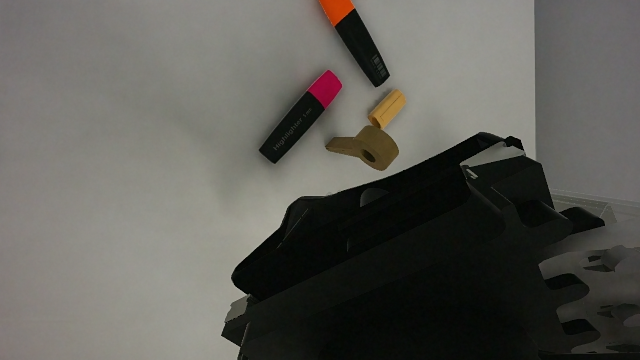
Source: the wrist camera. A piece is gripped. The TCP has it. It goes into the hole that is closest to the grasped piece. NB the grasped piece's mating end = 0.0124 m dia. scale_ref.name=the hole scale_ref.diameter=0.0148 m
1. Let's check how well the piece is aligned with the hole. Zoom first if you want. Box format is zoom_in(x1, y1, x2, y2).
zoom_in(310, 120, 410, 220)
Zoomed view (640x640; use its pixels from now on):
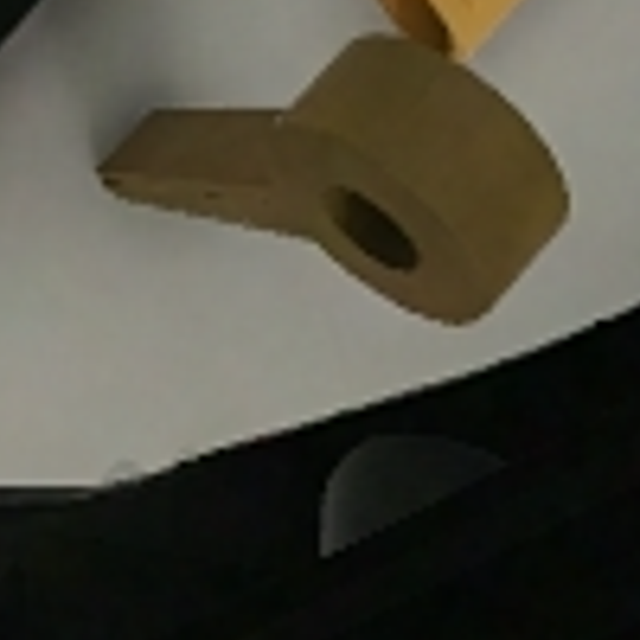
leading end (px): [201, 450]
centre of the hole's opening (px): [369, 229]
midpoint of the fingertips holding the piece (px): [70, 583]
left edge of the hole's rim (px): [322, 189]
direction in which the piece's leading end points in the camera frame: [0.68, -0.69, 0.26]
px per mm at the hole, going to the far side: 3.0
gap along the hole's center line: 34 mm
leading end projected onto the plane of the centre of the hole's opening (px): [388, 238]

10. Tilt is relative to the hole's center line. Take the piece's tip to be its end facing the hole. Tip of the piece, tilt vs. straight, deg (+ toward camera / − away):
-7°

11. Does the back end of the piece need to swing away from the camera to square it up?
Yes

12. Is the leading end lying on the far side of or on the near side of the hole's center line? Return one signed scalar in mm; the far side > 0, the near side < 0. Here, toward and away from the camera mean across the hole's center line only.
-2

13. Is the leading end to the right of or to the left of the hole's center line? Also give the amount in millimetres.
right, 2 mm
